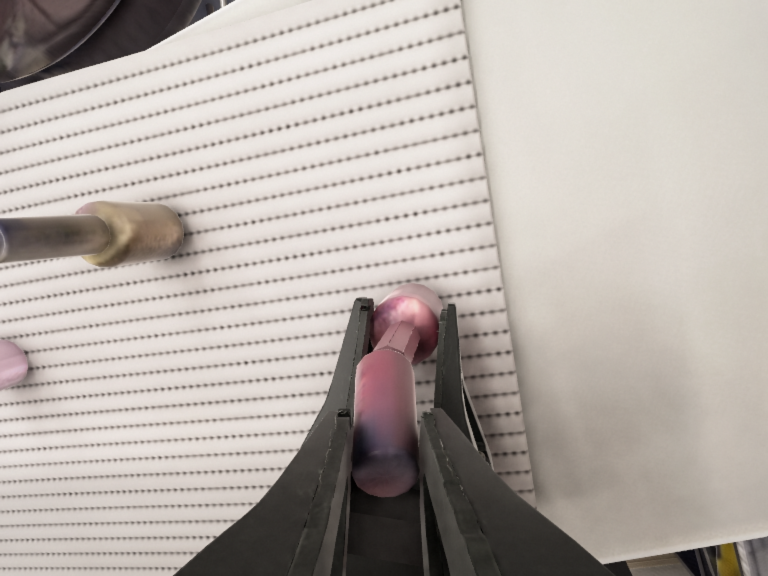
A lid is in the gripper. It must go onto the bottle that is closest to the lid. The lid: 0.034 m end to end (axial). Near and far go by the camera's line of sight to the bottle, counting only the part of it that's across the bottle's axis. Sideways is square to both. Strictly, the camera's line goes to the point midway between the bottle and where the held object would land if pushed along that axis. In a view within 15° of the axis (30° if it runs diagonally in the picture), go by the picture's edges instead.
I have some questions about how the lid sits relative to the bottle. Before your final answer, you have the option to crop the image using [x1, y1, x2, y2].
[290, 330, 480, 520]
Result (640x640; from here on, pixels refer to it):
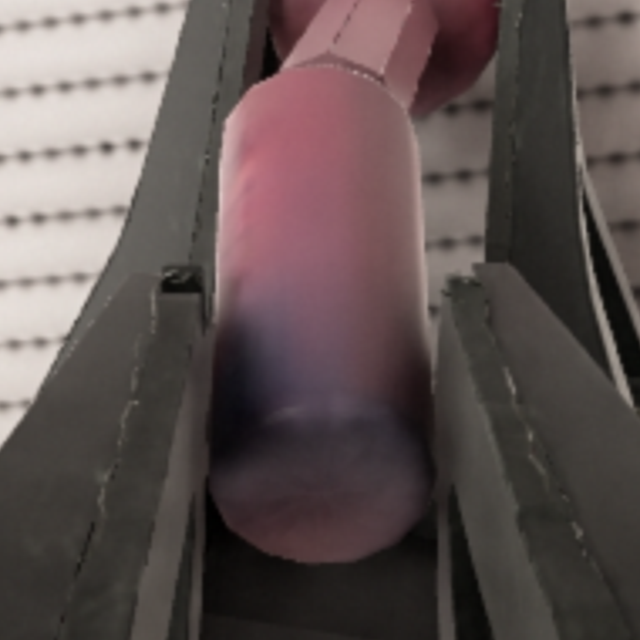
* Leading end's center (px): (319, 141)
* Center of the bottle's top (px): (331, 122)
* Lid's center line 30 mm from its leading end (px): (322, 444)
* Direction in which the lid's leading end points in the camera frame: [0.00, -0.47, 0.88]
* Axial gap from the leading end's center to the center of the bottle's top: 5.3 mm
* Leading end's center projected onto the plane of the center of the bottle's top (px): (329, 119)
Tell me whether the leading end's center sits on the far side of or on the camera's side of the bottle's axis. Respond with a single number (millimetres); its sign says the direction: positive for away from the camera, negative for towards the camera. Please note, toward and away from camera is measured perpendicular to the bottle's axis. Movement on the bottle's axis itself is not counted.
-0.2
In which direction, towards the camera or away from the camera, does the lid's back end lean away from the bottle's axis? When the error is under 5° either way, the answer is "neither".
Away
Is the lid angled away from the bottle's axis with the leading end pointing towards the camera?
Yes
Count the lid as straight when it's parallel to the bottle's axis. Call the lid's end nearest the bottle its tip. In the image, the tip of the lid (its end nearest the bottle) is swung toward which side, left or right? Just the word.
left
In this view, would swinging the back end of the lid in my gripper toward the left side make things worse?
No
